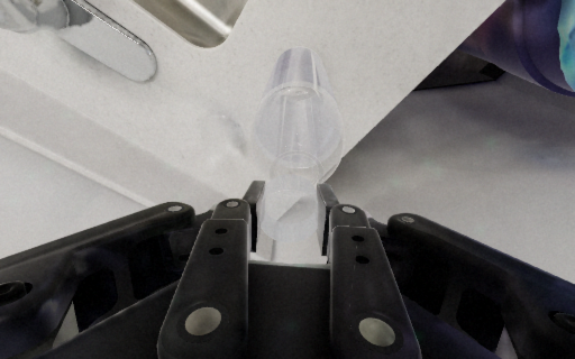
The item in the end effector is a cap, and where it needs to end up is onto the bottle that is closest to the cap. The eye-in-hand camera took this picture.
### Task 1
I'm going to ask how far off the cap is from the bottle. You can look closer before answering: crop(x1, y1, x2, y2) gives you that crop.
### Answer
crop(210, 130, 350, 270)
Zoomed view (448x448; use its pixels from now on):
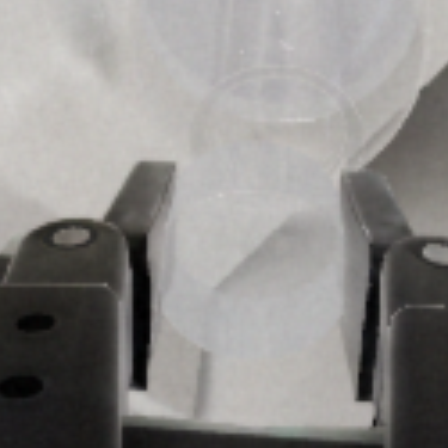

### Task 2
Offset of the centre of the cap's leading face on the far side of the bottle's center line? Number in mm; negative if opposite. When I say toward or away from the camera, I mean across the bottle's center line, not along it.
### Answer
-0.4

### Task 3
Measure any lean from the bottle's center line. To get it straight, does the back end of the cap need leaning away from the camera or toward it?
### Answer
Away from the camera

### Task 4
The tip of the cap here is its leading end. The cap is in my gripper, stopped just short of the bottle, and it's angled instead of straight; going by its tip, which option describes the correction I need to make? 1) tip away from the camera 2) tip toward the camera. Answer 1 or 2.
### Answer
2
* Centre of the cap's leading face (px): [254, 223]
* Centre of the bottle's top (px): [275, 146]
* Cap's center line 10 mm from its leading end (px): [253, 253]
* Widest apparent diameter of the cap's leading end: 179 px
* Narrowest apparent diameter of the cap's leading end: 158 px
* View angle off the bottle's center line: 34.0°
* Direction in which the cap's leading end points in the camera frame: [0.03, -0.39, 0.92]
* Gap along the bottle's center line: 23.5 mm
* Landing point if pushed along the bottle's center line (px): [259, 144]
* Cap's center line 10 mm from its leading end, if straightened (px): [252, 264]
